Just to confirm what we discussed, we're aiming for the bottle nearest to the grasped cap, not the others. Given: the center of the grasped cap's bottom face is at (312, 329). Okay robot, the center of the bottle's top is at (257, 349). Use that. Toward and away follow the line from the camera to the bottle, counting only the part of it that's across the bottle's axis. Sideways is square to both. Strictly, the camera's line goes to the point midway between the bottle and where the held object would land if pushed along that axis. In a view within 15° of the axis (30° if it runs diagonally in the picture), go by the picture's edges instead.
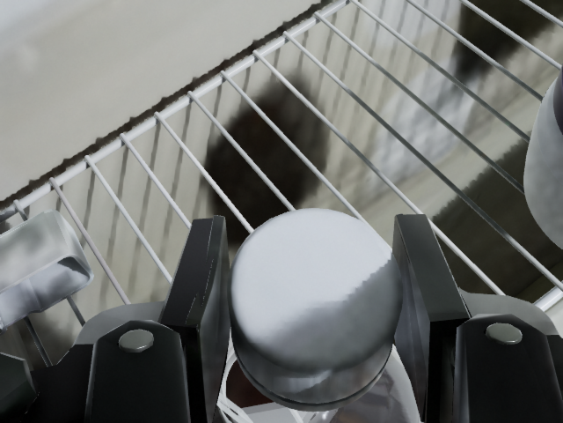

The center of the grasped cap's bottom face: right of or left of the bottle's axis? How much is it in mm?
Right, 11 mm
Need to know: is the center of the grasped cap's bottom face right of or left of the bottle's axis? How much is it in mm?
Right, 11 mm
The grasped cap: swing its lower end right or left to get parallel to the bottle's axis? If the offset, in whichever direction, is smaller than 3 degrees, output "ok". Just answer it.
Right
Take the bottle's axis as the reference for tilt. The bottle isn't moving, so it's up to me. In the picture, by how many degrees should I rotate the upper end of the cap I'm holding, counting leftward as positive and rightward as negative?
7°
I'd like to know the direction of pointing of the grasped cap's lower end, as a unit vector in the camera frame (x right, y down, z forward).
[0.05, 0.53, 0.85]
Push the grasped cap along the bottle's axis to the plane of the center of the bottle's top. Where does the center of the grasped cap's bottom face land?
(314, 336)
